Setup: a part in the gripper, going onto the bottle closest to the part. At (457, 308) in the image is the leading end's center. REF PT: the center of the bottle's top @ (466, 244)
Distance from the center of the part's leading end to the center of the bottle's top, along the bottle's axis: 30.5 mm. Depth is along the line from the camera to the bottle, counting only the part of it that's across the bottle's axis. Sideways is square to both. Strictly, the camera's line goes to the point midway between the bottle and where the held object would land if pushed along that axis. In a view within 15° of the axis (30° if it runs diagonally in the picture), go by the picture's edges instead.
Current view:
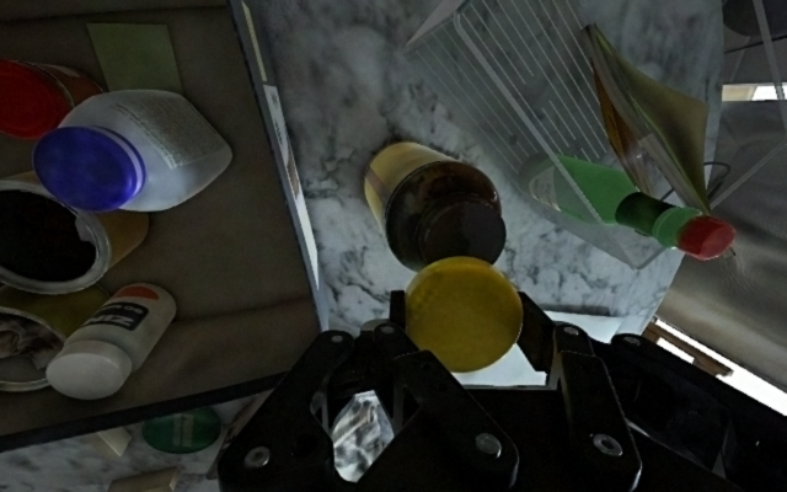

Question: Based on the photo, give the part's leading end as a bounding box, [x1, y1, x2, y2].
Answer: [401, 256, 513, 356]
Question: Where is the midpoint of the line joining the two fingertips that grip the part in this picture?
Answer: (453, 304)
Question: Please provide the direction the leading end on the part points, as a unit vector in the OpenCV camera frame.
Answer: [0.03, -0.28, 0.96]
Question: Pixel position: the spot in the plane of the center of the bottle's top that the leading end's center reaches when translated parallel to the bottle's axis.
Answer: (437, 278)
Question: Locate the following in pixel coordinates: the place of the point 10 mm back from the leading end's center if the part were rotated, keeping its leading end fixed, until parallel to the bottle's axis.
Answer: (465, 321)
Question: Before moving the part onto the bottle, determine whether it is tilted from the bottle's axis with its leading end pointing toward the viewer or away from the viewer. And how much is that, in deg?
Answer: 15° away
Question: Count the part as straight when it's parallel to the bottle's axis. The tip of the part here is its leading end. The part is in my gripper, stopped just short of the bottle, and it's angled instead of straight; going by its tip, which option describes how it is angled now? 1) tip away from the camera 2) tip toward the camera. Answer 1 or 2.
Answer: 1
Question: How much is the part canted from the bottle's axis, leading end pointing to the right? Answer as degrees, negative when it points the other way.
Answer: 5
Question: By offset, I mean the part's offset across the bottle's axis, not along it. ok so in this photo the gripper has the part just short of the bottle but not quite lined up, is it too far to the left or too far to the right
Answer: too far to the left
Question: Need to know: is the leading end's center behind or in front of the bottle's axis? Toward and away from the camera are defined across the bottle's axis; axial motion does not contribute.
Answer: Behind
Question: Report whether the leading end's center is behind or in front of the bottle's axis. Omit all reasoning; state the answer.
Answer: Behind
